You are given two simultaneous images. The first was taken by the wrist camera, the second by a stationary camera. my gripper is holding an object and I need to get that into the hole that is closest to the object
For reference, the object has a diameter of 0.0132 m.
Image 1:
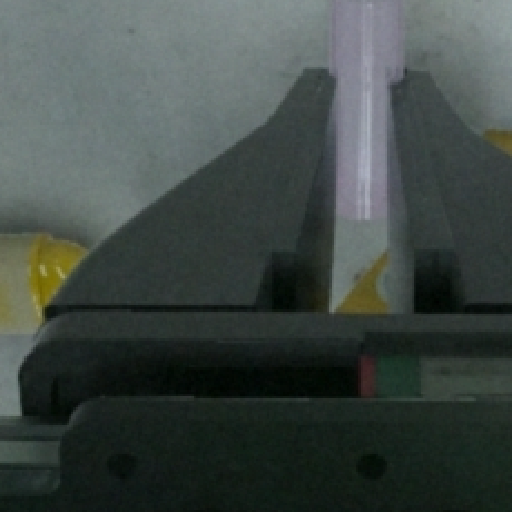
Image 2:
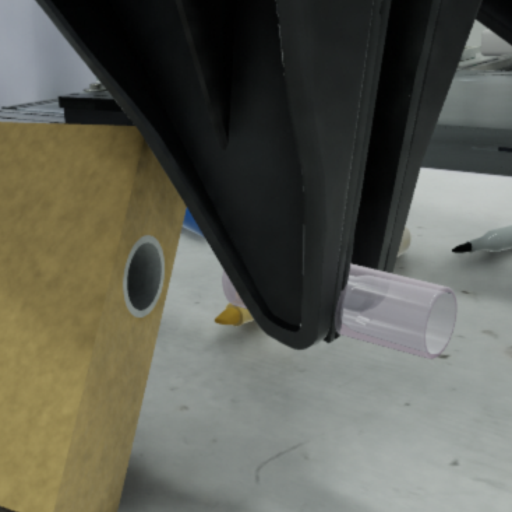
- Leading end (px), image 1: [364, 200]
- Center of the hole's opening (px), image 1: [419, 275]
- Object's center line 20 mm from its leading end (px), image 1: [366, 100]
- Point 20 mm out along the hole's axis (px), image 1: [389, 187]
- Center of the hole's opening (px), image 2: [144, 276]
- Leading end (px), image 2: [243, 273]
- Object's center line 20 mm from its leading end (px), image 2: [331, 295]
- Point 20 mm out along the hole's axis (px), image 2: [236, 289]
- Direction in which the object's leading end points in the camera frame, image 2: [-0.70, -0.20, 0.68]
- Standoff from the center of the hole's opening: 19.7 mm
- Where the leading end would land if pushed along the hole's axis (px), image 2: [155, 261]
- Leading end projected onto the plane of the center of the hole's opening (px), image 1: [395, 286]

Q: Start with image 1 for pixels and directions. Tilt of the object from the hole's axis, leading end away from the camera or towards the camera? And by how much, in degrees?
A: 4° away

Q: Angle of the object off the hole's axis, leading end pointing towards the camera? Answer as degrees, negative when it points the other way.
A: -4

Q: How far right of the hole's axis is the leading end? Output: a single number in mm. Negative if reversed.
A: -4.8

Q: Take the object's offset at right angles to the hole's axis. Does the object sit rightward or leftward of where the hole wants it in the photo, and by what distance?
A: Leftward, 4.8 mm

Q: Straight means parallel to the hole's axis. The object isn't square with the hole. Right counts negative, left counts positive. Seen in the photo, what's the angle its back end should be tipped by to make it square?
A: 17°

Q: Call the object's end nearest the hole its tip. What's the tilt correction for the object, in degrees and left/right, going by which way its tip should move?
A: 17° right
